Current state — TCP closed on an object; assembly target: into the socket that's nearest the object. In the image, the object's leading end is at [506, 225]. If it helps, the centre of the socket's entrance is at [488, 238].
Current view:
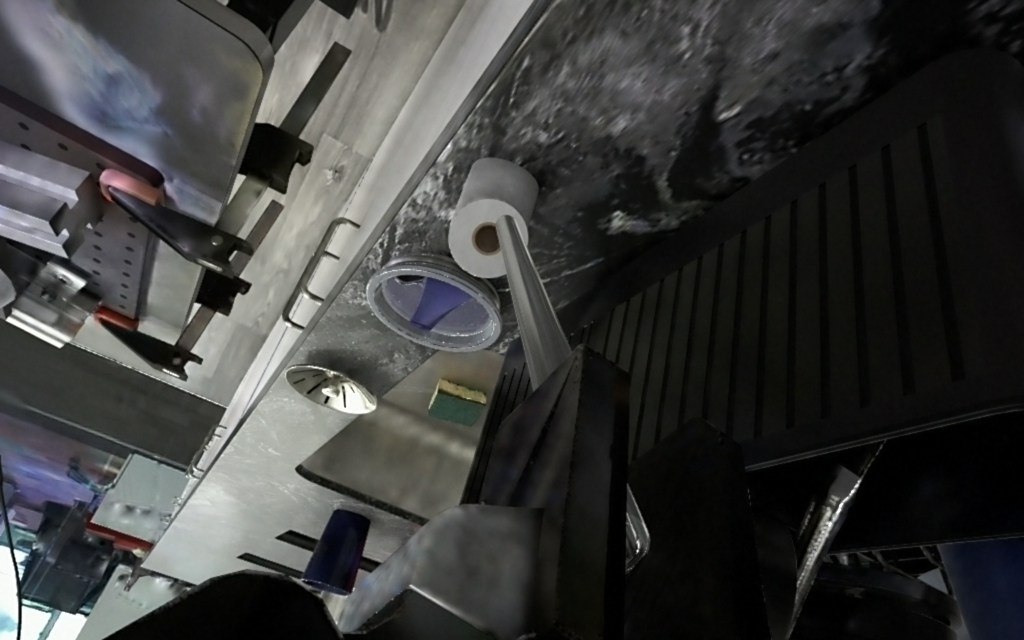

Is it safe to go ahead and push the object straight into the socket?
Not yet. Shift the object 7.4 mm left and 7.2 mm toward the bottom of the picture. Then slide it straight in.
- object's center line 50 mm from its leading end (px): [514, 249]
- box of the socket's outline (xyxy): [474, 225, 502, 252]
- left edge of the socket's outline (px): [474, 239]
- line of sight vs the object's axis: 10°
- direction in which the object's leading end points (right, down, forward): [-0.06, -0.31, 0.95]
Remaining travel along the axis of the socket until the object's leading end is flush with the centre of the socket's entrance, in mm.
Unclear from nearly end-on: roughly 0 to 16 mm. A side view would help.
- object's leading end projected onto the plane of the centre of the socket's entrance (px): [505, 222]
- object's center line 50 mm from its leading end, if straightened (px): [514, 244]
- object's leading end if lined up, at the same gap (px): [489, 242]
